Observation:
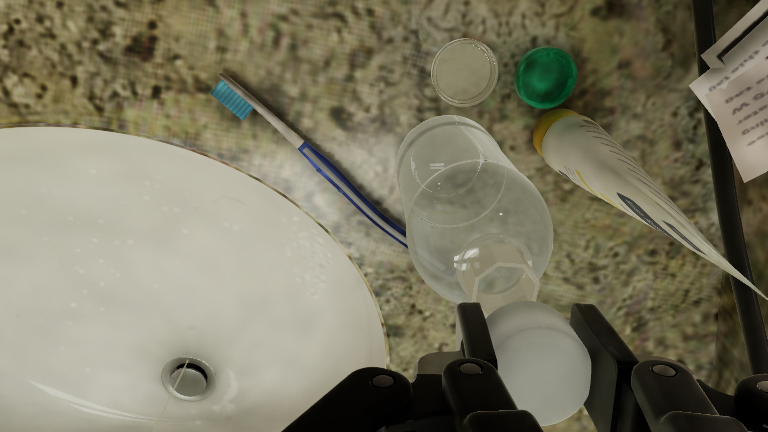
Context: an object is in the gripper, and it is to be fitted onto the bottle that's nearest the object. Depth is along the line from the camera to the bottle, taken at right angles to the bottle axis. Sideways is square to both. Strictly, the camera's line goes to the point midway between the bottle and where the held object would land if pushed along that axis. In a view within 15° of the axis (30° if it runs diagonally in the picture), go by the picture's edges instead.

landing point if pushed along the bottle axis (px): (502,295)
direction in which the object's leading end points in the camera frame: [0.04, -0.18, 0.98]
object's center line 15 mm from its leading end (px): (535,372)

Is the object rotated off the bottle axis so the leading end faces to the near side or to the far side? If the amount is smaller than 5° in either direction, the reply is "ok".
far side
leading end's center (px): (524,348)
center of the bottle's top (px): (505,292)
